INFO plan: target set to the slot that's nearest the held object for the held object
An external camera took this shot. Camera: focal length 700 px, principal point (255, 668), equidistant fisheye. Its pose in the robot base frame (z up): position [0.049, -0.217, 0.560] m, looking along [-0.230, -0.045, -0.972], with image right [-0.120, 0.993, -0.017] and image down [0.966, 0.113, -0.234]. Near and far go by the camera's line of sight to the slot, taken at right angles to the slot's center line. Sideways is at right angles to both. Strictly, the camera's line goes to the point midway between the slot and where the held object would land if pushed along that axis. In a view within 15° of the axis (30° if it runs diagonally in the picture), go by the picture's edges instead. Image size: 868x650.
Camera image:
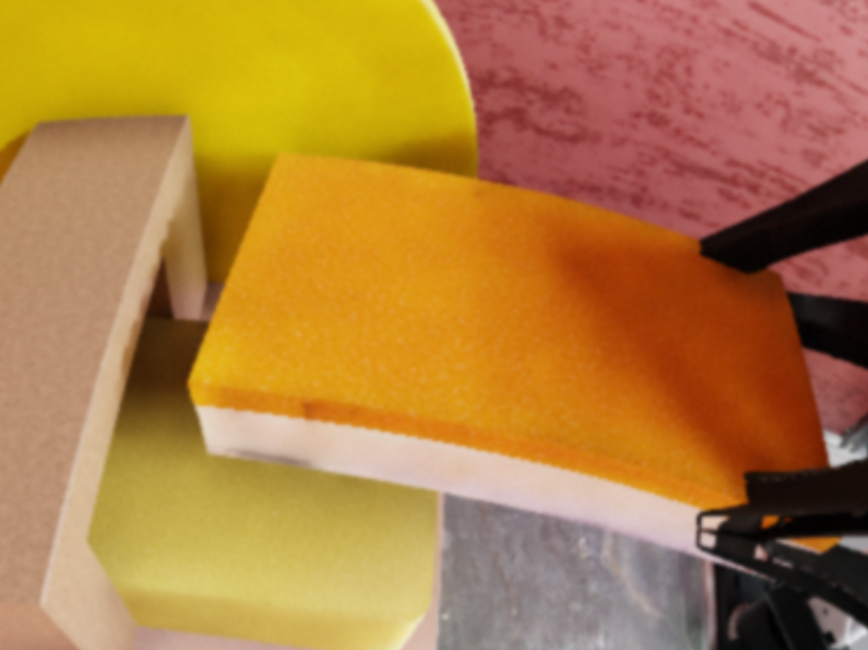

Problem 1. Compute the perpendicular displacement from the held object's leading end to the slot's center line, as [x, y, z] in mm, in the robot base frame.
[21.6, 0.0, -15.4]

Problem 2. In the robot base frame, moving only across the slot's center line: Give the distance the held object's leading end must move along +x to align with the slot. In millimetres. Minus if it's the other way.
21.6

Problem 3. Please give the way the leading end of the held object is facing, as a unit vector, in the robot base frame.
[-0.10, -0.99, -0.06]

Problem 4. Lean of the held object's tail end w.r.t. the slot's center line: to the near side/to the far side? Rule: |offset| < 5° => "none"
Near side

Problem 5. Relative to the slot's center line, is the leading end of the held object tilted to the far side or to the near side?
Far side

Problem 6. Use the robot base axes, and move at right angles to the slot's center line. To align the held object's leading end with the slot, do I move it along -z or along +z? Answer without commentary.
-z

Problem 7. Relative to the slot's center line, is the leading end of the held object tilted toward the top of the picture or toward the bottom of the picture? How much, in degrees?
2° up

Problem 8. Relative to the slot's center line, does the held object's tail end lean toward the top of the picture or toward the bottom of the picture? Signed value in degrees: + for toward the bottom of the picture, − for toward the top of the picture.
2

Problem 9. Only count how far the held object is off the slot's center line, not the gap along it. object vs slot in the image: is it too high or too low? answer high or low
high

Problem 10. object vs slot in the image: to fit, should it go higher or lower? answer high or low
low
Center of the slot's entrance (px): (136, 407)
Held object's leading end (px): (244, 284)
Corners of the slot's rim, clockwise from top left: (163, 252), (174, 318), (113, 587), (86, 541)
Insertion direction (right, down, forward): [-0.99, -0.11, 0.04]
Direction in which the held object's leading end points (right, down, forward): [-0.97, -0.20, 0.12]
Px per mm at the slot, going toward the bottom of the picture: 4.8
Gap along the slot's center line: 19.6 mm
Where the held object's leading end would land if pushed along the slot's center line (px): (146, 280)
